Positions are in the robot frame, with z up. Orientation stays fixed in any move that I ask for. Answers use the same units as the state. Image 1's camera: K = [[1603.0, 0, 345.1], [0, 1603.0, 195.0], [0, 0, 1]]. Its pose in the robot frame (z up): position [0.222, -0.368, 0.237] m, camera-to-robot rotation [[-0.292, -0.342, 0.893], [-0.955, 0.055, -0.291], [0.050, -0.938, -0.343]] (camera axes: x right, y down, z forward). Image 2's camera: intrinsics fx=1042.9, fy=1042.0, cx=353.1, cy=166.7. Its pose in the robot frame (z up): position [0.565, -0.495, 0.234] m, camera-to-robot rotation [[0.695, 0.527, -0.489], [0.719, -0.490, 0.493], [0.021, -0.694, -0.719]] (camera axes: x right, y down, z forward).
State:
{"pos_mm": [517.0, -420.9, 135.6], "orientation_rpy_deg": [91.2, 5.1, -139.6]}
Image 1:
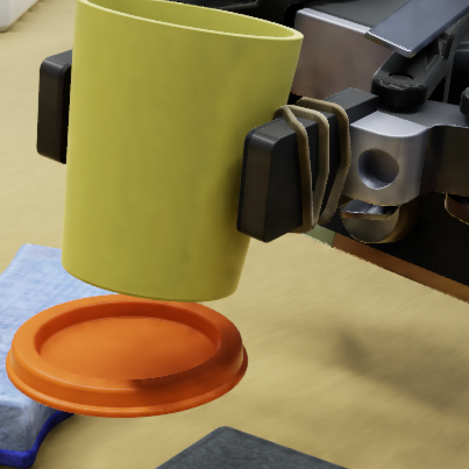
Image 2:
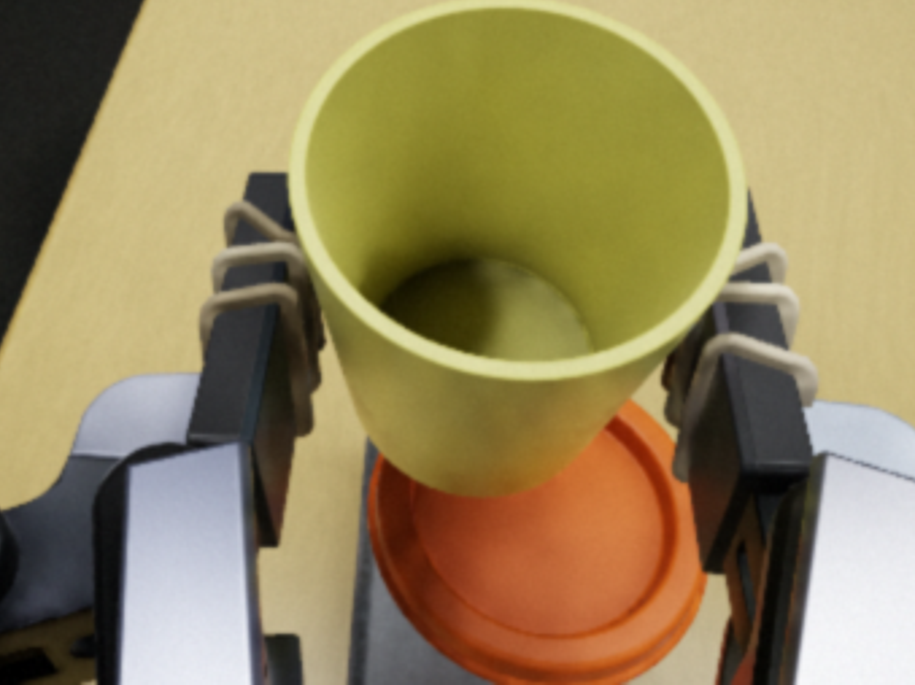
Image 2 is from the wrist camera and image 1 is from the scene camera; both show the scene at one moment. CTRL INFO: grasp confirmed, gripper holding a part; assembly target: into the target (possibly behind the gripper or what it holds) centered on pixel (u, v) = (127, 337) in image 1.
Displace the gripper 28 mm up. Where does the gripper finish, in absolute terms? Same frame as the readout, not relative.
[517.0, -420.9, 163.6]
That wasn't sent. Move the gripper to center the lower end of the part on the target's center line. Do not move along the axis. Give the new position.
[531.6, -419.0, 135.6]
